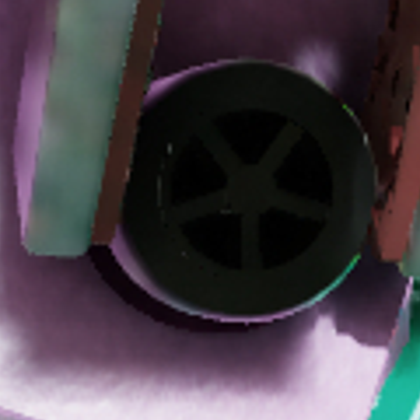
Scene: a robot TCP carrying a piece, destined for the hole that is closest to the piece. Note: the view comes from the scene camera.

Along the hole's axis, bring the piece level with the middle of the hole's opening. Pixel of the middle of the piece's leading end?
[218, 199]

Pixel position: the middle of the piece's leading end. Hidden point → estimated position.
[226, 190]

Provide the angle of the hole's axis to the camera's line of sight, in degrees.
18

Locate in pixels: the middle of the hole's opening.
[215, 200]

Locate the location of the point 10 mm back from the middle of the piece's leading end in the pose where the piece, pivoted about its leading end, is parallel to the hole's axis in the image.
[249, 164]

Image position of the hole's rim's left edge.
[75, 184]

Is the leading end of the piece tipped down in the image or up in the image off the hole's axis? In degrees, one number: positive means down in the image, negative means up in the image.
-14

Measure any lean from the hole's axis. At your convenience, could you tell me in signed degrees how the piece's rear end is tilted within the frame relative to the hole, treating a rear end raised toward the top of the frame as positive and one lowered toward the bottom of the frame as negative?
-14°

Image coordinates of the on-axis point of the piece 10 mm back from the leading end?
[249, 190]

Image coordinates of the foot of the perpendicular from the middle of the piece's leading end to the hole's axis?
[223, 191]
